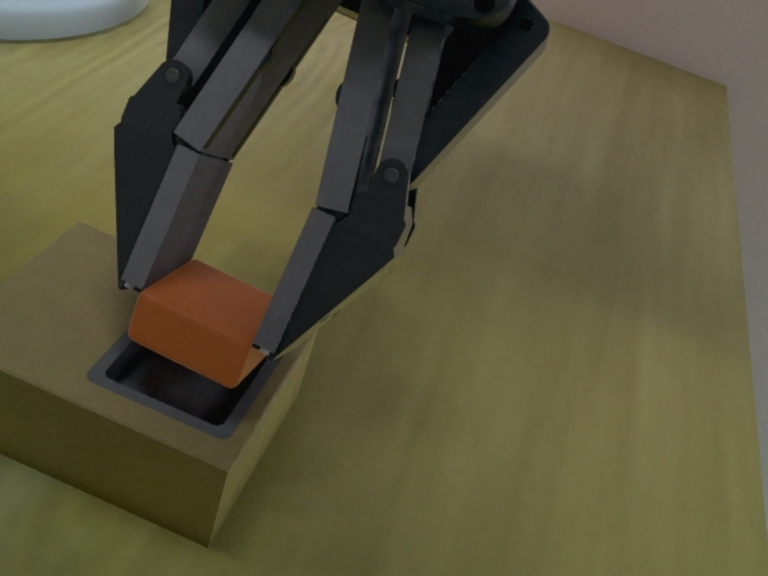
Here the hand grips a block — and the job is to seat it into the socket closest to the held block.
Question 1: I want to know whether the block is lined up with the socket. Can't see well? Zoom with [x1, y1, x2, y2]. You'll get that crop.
[50, 246, 380, 576]
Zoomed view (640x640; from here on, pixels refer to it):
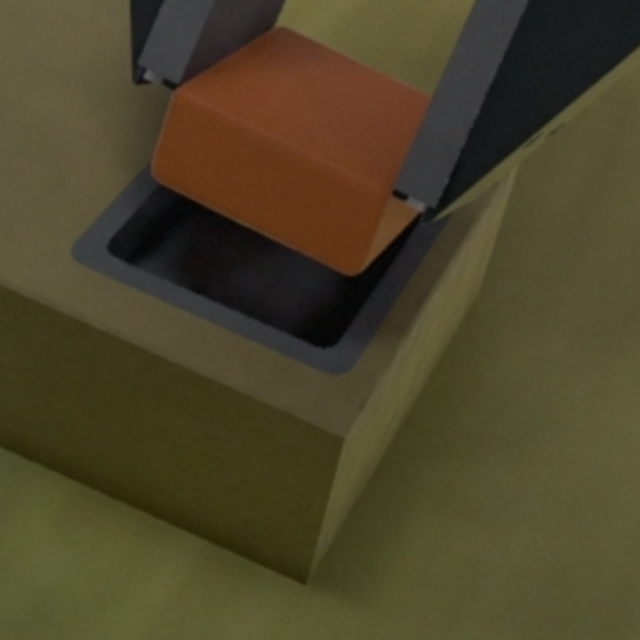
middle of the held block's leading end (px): [298, 188]
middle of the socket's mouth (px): [274, 225]
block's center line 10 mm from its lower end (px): [320, 127]
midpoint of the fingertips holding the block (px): [318, 126]
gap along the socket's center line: 7 mm
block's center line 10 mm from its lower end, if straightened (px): [310, 134]
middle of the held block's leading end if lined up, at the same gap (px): [282, 187]
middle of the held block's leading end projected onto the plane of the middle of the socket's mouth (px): [290, 227]
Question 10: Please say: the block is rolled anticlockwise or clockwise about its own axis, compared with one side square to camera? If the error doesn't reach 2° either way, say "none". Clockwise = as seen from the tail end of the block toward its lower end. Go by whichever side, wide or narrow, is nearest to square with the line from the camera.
clockwise
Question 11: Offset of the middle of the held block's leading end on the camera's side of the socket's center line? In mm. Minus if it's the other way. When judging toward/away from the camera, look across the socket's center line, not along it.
0
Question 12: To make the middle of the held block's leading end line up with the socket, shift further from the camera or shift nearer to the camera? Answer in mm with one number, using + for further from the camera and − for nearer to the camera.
0
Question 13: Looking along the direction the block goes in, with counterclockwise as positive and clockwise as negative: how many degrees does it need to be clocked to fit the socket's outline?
2°
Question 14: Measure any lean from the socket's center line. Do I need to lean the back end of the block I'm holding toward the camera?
Yes.
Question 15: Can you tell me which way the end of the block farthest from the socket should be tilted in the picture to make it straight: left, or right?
Left
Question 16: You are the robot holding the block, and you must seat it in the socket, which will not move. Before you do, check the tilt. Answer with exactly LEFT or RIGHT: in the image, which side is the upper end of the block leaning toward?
RIGHT
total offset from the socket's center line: 2 mm
